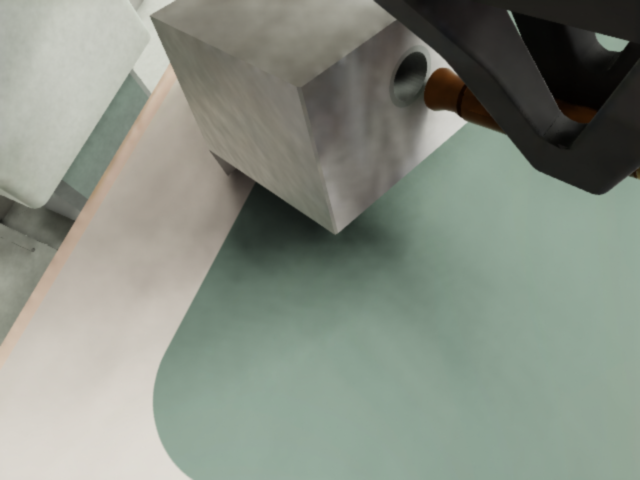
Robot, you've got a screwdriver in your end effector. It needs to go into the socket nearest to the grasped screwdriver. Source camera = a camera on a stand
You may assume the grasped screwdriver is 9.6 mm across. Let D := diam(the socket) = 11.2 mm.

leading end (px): [436, 88]
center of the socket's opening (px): [410, 77]
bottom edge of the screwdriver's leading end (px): [428, 109]
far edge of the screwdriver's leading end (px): [447, 92]
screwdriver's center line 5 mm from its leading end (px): [454, 93]
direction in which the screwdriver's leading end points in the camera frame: [-0.65, -0.41, 0.64]
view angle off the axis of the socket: 55°
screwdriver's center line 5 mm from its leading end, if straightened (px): [454, 95]
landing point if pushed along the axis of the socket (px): [422, 82]
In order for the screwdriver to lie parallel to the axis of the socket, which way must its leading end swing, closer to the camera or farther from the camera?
closer
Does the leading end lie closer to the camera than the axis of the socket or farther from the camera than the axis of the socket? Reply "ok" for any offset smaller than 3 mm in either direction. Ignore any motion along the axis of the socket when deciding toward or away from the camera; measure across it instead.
farther
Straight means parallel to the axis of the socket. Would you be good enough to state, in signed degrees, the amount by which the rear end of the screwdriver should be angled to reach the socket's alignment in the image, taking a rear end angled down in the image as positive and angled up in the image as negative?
+4°
